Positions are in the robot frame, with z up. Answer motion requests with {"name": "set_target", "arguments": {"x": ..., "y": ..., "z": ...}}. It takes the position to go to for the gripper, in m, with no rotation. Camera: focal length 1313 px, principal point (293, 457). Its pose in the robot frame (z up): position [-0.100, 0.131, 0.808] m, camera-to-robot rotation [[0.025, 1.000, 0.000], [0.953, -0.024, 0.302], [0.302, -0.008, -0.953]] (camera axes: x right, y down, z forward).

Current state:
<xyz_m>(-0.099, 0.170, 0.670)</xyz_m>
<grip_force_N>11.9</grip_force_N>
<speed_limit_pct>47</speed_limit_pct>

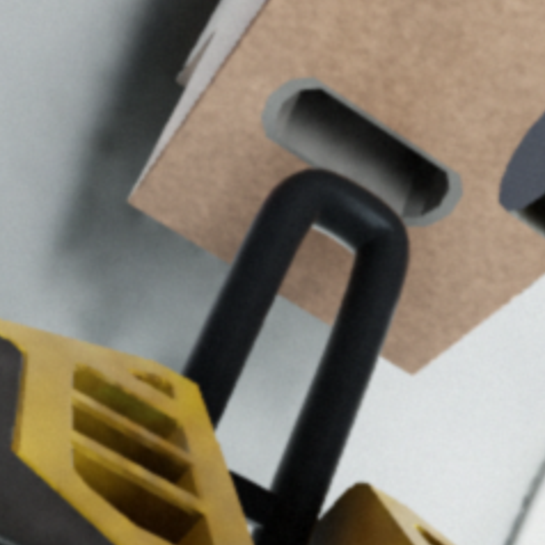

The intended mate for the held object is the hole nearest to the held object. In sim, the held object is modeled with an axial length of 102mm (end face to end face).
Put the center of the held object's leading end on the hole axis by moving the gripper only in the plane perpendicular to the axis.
{"name": "set_target", "arguments": {"x": -0.100, "y": 0.169, "z": 0.671}}
